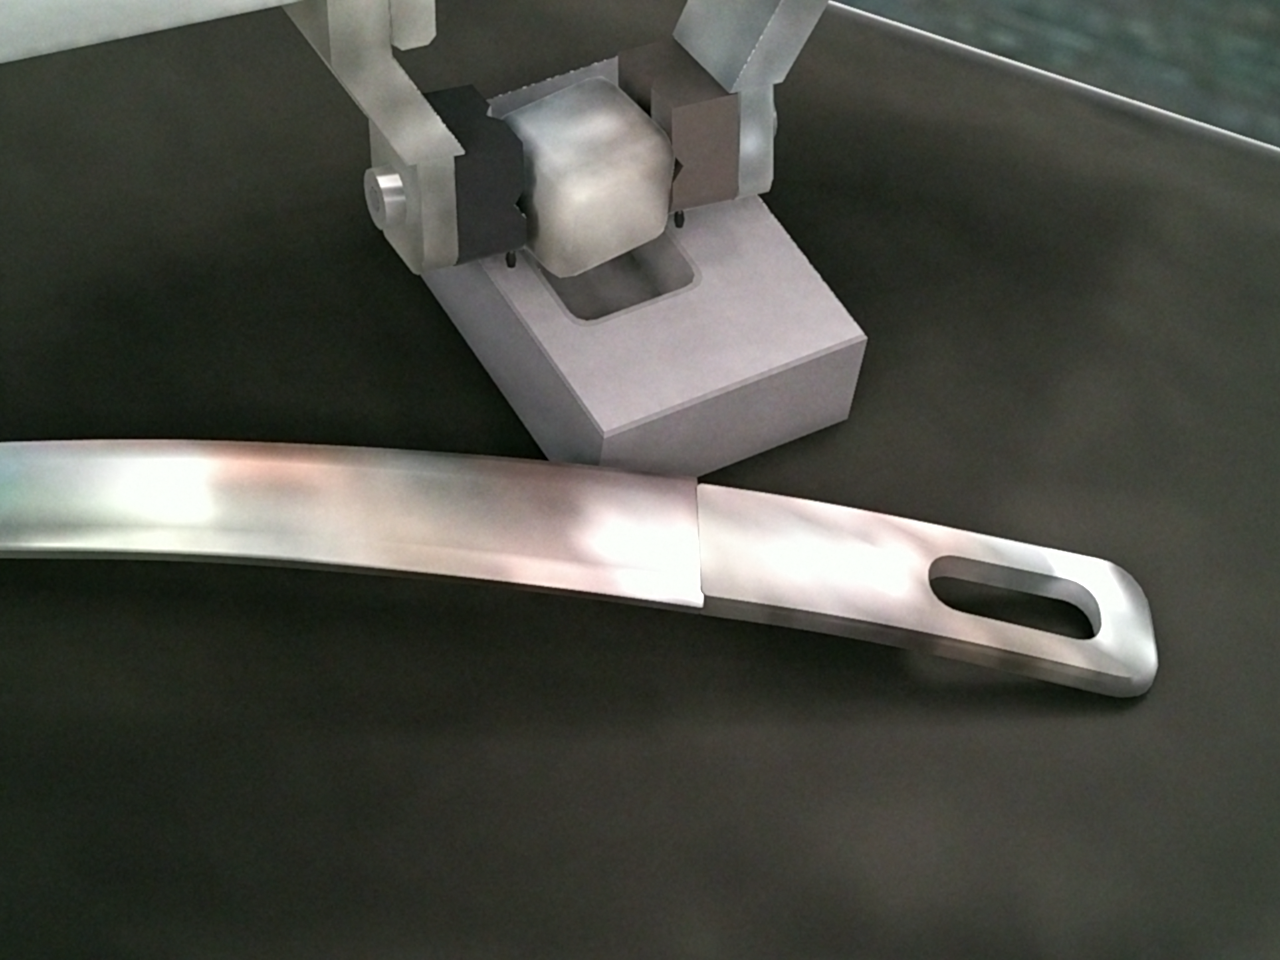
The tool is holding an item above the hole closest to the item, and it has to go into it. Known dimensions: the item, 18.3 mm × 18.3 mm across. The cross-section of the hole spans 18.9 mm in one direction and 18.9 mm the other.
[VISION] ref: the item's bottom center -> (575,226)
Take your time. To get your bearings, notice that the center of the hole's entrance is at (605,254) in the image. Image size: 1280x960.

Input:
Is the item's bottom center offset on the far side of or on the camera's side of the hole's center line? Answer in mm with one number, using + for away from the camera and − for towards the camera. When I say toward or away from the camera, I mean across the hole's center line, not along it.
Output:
0

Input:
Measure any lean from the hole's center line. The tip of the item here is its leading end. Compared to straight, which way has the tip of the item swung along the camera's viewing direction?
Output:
Toward the camera

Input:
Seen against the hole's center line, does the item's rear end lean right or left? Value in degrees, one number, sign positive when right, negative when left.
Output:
-2

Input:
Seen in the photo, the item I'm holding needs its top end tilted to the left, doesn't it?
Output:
No

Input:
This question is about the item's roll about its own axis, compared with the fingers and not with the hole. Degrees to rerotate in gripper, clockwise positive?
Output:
+14°

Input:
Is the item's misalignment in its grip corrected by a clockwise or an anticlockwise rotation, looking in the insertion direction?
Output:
Clockwise

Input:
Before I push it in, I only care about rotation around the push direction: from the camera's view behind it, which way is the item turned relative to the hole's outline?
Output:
Counterclockwise

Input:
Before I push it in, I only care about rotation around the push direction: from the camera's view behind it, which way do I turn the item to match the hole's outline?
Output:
Clockwise

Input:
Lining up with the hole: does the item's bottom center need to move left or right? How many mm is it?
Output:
right, 4 mm

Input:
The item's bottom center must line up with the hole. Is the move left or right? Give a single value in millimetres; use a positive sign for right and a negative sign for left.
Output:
4
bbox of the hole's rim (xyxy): [509, 185, 702, 325]
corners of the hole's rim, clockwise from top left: (509,228), (630,185), (702,281), (579,325)
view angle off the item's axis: 46 degrees
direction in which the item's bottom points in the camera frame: [-0.09, 0.67, 0.74]
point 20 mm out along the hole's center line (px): (622,151)
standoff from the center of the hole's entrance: 4 mm
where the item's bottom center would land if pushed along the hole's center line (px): (572,248)
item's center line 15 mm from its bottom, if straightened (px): (588,148)
